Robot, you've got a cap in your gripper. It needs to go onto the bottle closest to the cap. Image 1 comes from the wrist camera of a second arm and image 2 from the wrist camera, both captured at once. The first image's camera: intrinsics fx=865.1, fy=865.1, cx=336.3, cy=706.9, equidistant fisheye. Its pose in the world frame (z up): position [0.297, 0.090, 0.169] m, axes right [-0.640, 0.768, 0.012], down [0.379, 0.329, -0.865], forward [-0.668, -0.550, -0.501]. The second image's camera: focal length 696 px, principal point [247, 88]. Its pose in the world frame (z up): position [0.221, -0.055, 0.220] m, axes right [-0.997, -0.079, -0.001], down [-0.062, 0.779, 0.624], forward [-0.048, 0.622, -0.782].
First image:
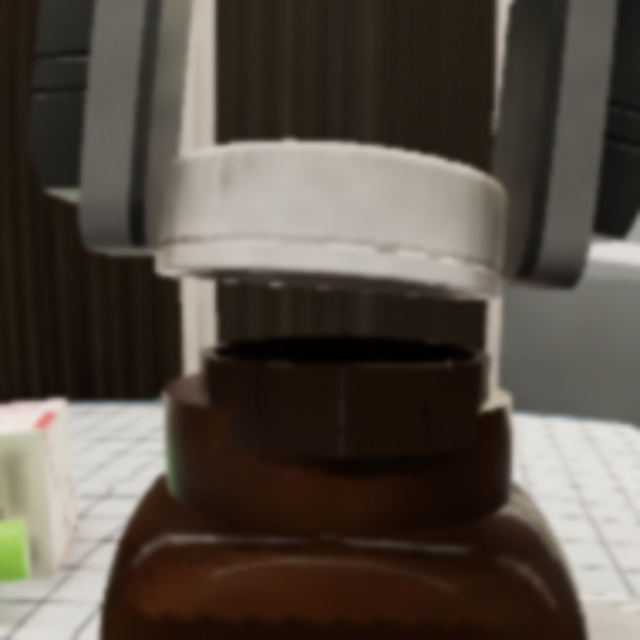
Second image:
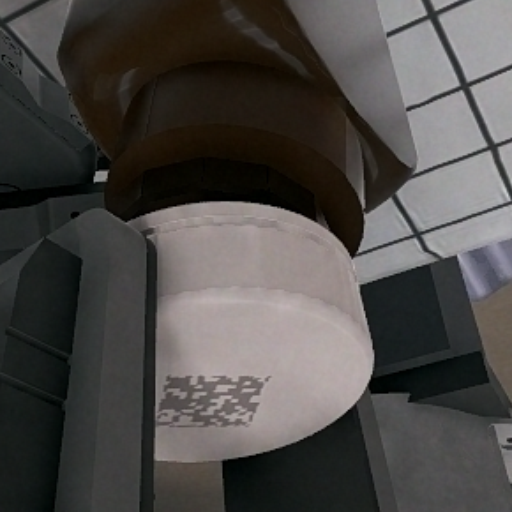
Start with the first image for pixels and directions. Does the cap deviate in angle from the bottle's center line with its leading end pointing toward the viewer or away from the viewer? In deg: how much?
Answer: Toward, 5°

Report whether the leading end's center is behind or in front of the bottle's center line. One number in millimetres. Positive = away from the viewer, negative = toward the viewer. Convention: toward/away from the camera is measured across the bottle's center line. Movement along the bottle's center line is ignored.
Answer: 1.2

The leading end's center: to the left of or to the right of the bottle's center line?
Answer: Left

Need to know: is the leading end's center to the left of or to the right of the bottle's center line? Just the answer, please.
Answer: Left

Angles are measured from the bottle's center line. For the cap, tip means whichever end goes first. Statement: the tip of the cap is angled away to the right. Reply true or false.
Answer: false

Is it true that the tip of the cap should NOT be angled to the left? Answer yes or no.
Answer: yes
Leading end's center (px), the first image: [327, 282]
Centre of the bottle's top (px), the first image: [345, 348]
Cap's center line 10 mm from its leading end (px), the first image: [335, 197]
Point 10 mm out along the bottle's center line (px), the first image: [346, 262]
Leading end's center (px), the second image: [210, 299]
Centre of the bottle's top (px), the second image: [214, 262]
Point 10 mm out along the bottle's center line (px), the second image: [212, 325]
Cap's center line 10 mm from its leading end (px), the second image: [216, 370]
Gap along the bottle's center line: 7.7 mm
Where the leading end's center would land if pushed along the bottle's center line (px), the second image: [213, 252]
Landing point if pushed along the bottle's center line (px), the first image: [327, 347]

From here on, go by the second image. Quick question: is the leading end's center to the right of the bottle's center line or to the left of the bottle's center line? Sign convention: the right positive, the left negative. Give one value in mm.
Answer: -0.3
